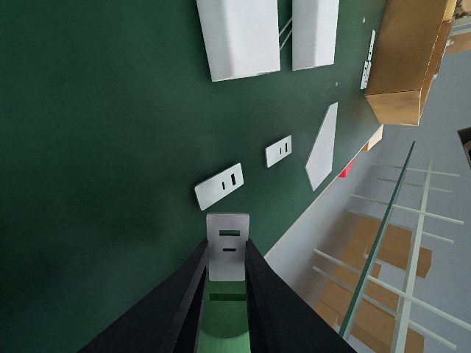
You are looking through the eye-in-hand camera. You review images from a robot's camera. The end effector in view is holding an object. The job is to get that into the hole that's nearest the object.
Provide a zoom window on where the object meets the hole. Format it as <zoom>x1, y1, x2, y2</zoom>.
<zoom>160, 180, 320, 340</zoom>
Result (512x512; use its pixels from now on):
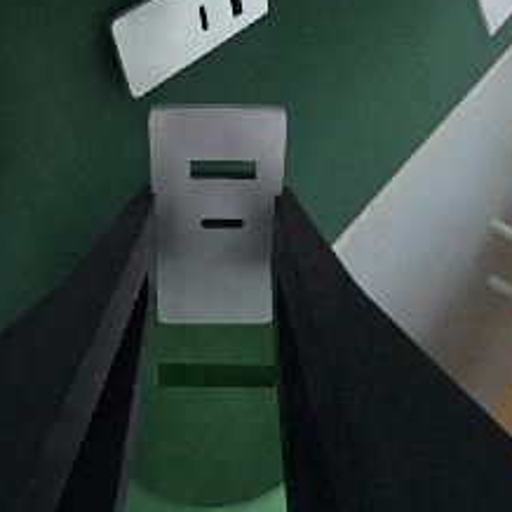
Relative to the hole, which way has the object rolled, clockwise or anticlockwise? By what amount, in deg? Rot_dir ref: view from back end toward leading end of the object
2 deg anticlockwise
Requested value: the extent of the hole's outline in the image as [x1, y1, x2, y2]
[153, 363, 276, 387]
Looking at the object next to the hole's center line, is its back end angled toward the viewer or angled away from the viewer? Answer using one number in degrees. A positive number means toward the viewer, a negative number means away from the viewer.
7
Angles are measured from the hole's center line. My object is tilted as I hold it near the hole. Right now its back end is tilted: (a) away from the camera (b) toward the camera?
b
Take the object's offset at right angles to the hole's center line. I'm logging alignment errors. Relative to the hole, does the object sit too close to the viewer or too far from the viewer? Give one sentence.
It sits too close to the viewer.
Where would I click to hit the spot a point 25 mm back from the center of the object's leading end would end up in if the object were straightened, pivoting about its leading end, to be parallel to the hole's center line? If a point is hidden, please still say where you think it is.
[214, 213]
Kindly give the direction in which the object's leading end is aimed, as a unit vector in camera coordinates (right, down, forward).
[-0.03, 0.92, 0.40]
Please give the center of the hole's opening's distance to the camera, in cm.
14.7 cm
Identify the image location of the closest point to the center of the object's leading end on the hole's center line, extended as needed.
[214, 307]
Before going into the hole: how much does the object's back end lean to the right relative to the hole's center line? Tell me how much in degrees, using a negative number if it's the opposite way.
1
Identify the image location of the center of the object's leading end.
[215, 318]
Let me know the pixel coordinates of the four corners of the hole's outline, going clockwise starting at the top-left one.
[157, 363], [275, 364], [276, 387], [153, 386]
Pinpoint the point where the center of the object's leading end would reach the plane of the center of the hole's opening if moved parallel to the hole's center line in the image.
[216, 387]
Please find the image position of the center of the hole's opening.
[215, 375]
